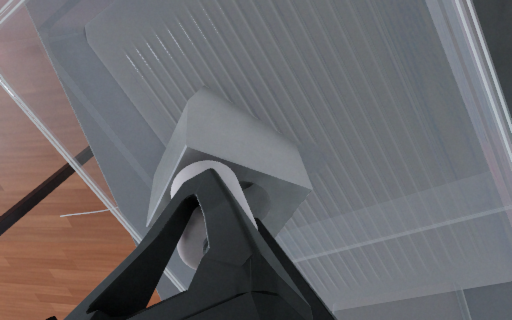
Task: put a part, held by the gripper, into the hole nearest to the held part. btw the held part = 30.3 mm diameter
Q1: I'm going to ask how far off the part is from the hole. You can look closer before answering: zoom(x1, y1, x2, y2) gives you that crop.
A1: zoom(60, 40, 320, 300)
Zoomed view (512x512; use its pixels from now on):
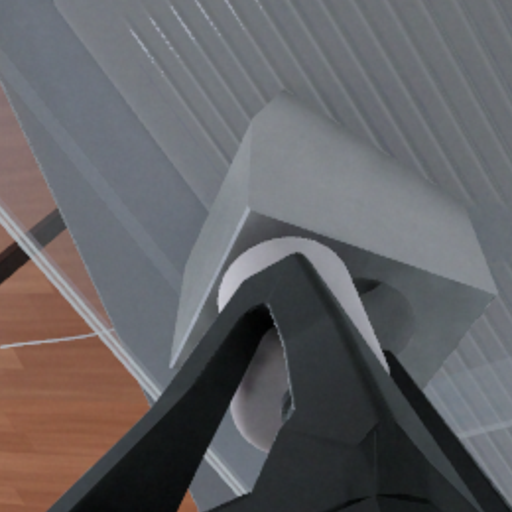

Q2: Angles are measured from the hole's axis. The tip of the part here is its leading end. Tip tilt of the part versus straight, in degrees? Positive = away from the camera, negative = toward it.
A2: +6°

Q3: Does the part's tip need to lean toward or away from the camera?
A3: It needs to lean toward the camera.

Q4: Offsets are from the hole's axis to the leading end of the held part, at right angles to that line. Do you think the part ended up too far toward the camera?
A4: Yes

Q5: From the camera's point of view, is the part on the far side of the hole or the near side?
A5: The near side
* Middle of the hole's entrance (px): (351, 328)
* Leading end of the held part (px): (285, 292)
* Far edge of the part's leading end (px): (291, 343)
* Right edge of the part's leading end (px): (348, 281)
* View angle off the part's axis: 34°
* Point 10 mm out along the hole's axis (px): (355, 356)
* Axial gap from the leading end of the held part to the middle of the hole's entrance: 5.2 mm
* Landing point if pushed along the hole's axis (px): (284, 277)
